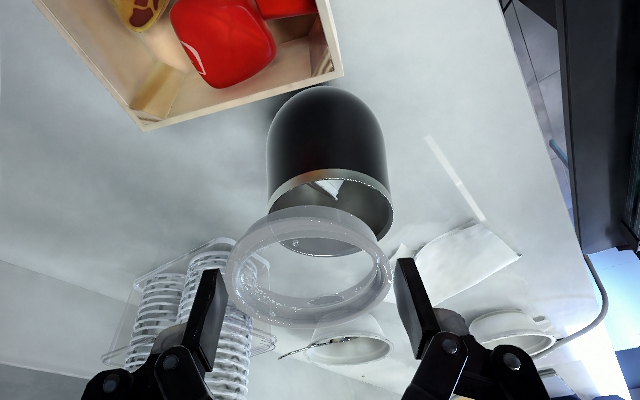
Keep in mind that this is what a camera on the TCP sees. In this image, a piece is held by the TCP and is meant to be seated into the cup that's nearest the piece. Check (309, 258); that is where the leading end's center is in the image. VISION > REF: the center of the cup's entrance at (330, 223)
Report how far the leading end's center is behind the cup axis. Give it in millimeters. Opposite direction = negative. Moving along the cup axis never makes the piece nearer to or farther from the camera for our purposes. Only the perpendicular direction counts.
-17.2

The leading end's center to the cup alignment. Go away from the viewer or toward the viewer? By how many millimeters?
Away, 17.2 mm

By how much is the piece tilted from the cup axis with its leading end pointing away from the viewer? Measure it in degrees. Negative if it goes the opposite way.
8

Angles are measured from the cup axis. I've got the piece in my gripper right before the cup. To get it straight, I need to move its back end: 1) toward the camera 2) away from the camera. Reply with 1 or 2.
2
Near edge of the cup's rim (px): (330, 180)
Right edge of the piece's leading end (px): (380, 254)
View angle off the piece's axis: 50°
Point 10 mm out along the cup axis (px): (331, 236)
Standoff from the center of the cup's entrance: 35.2 mm
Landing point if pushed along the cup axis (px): (309, 206)
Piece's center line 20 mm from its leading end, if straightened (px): (310, 294)
